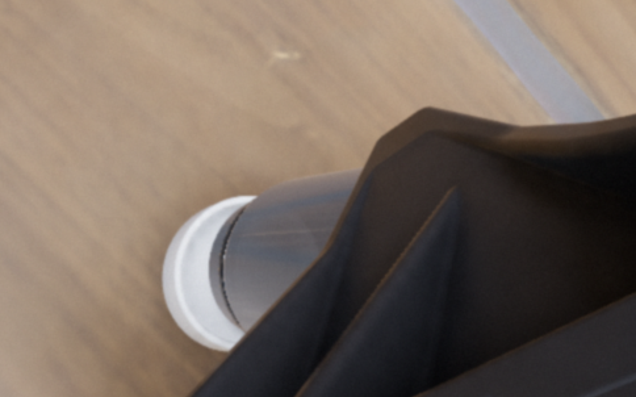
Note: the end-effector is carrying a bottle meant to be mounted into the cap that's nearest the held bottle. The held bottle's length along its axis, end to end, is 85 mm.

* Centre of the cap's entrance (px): (252,271)
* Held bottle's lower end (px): (274,265)
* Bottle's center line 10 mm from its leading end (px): (295,265)
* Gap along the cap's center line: 13.2 mm
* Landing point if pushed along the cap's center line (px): (253,270)

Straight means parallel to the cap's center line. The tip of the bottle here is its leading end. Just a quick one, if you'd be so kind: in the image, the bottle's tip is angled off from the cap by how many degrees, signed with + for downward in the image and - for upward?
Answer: -6°

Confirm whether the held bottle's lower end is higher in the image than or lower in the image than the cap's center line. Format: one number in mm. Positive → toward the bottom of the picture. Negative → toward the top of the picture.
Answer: -0.1
